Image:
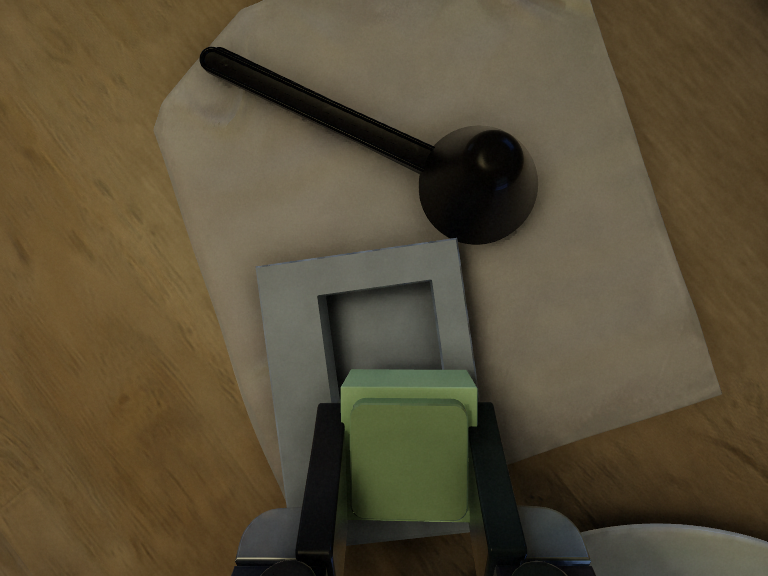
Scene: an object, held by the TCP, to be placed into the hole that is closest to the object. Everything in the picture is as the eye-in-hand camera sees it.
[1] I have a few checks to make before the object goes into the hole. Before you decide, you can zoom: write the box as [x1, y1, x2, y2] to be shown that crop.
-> [210, 116, 670, 576]
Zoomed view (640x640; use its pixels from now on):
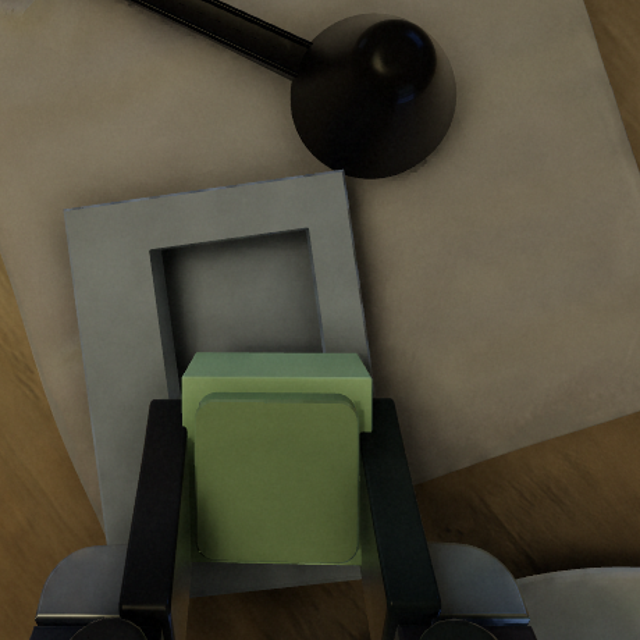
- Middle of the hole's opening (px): [239, 319]
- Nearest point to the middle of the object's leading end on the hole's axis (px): [237, 321]
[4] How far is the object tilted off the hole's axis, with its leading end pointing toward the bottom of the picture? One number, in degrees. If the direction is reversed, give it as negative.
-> -3
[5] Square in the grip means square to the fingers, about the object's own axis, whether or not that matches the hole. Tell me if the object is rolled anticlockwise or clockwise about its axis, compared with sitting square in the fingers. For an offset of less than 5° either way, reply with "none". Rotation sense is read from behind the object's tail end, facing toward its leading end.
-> none
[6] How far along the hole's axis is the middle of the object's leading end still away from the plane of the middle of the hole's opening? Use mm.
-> Unclear from nearly end-on: about 0 to 9 mm. A look from the side would help.
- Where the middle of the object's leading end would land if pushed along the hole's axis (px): [276, 426]
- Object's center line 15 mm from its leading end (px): [276, 461]
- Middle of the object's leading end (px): [276, 432]
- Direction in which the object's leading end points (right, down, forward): [0.05, -0.03, 1.00]
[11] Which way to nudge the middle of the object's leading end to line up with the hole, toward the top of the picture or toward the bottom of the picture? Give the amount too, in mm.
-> 21.9 mm up
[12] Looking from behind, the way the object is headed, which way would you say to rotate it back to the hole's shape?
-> Counterclockwise.
